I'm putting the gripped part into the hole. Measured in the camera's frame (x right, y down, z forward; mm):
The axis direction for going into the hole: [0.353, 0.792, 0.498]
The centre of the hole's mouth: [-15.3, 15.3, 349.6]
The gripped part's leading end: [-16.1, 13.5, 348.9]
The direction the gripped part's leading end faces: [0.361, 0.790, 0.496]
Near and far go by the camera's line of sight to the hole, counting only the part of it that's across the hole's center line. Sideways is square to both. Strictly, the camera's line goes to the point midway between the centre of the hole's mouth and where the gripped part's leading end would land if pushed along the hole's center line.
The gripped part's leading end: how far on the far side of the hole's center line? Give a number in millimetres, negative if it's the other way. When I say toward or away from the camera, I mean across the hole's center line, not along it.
0
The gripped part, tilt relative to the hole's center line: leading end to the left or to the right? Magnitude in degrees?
0°
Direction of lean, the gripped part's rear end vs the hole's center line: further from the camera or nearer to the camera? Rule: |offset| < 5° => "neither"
neither
